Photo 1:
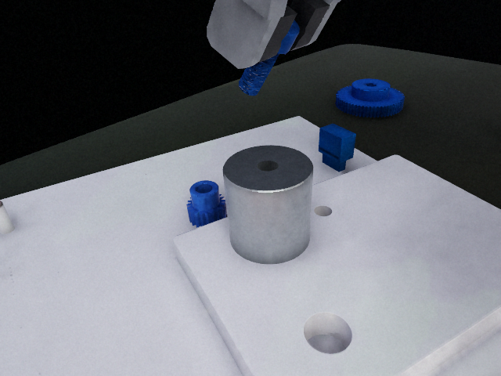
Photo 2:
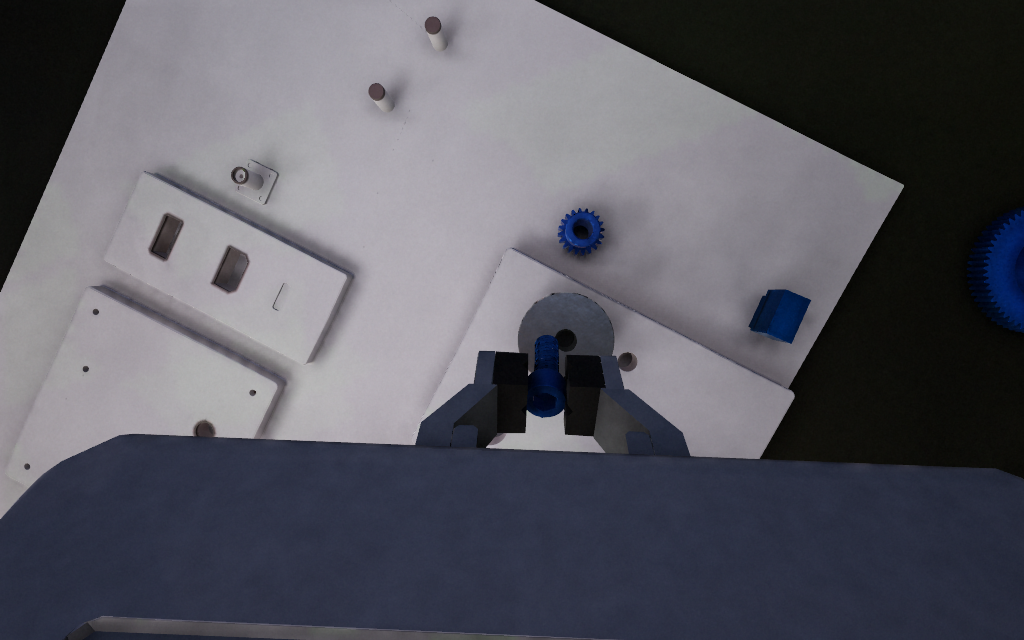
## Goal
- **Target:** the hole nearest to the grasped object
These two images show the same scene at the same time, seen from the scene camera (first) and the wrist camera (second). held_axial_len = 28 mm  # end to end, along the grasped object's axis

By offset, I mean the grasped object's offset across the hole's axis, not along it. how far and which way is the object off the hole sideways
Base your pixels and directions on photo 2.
8.0 mm left

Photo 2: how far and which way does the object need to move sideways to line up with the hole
8.0 mm right

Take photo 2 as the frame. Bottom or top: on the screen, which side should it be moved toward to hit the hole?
bottom

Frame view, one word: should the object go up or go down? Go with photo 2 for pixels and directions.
down

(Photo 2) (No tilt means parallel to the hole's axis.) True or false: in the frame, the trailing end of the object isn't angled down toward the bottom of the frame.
False
